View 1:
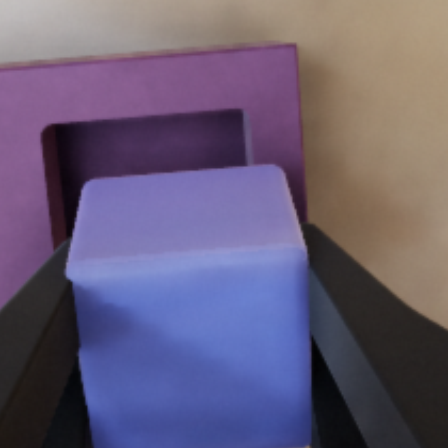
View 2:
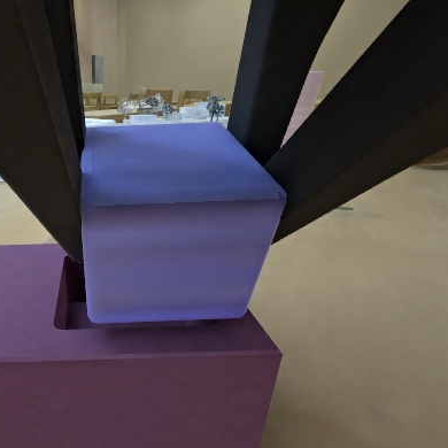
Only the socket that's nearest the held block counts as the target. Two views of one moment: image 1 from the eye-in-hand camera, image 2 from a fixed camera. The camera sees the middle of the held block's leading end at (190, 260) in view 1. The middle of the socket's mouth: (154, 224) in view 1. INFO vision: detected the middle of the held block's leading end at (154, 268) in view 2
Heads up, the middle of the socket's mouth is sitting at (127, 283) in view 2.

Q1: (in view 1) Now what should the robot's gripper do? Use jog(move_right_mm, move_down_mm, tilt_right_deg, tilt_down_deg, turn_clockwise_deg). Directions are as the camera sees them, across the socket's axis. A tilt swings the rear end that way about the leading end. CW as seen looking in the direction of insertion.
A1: jog(-5.5, -4.2, 0, -15, 0)

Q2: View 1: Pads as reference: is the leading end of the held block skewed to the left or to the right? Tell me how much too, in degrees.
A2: 0°
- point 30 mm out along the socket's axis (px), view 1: (148, 277)
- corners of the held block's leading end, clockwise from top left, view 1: (82, 176), (282, 159), (289, 337), (107, 352)
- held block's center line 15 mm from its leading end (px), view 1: (193, 316)
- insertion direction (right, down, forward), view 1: [-0.03, -0.17, 0.99]
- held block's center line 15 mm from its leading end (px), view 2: (160, 208)
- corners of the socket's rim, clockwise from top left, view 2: (64, 254), (178, 251), (220, 325), (52, 330)
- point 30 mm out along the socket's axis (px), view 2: (129, 151)
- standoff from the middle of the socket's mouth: 6.1 mm
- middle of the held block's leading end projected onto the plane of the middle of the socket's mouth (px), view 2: (152, 293)
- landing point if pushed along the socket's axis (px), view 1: (190, 250)
